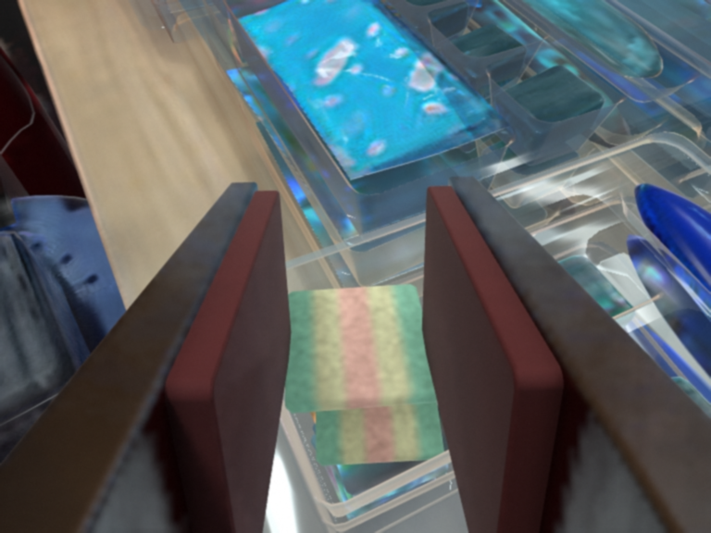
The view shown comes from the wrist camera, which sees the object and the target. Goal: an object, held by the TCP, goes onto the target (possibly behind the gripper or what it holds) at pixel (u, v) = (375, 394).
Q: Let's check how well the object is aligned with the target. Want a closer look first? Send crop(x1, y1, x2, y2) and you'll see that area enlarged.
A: crop(190, 223, 500, 533)
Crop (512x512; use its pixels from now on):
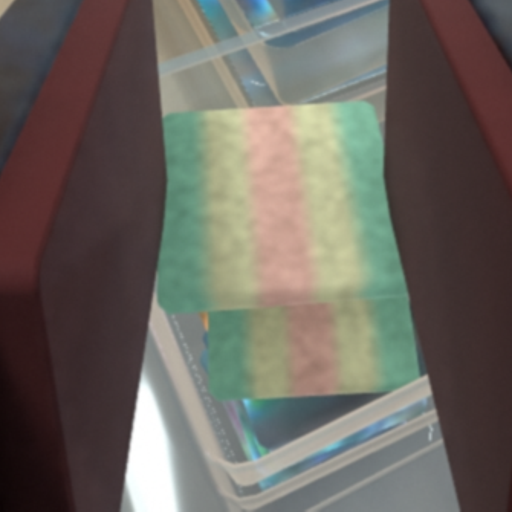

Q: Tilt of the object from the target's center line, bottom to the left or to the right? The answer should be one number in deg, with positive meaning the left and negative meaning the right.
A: 0

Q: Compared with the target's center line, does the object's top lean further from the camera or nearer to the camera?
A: further

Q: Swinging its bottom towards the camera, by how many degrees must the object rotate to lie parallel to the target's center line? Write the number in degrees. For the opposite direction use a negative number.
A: -13

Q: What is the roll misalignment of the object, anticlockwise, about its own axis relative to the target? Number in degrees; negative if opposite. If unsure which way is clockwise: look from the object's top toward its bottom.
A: 2

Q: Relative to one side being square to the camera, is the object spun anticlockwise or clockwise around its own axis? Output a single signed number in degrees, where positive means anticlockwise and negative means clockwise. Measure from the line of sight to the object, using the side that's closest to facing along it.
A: 4

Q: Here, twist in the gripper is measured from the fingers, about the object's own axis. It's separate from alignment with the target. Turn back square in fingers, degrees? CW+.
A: +3°

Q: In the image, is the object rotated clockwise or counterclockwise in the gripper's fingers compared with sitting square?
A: counterclockwise
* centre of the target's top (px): (307, 283)
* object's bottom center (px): (276, 208)
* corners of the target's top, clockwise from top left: (204, 196), (394, 186), (423, 383), (207, 395)
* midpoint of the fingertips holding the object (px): (272, 73)
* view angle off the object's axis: 41°
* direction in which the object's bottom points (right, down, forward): [0.01, 0.76, 0.65]

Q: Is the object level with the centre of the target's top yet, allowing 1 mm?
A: no
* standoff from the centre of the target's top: 16.1 mm
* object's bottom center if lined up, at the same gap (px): (310, 210)
